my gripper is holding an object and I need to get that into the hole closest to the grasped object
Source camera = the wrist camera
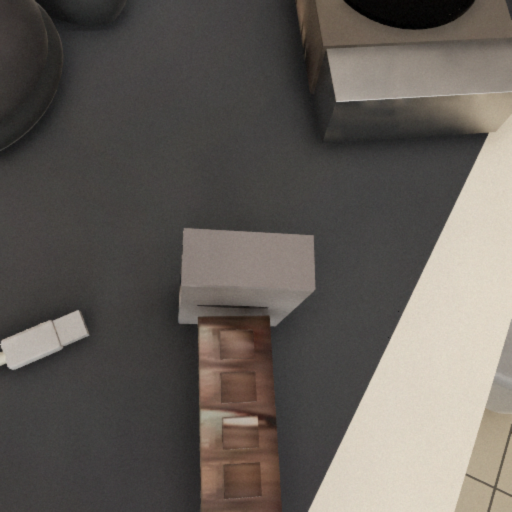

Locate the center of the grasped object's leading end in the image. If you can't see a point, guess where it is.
(234,316)

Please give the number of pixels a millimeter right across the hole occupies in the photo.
2.6

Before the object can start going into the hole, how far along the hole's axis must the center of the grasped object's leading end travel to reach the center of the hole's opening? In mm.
3.8 mm

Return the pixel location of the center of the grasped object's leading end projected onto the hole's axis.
(233,316)

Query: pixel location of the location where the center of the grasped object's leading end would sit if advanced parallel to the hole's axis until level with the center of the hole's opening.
(234,306)

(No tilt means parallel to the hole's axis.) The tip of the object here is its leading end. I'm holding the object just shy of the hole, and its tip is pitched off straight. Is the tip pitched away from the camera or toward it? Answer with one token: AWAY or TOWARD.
AWAY

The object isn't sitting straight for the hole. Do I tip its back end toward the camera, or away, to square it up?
Away

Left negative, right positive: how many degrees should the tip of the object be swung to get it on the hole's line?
3°

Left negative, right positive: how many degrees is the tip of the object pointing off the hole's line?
-3°

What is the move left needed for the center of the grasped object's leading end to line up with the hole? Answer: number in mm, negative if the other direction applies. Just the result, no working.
0.0

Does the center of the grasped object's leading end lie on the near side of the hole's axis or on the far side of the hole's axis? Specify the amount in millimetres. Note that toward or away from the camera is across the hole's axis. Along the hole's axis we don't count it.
near side, 0.3 mm
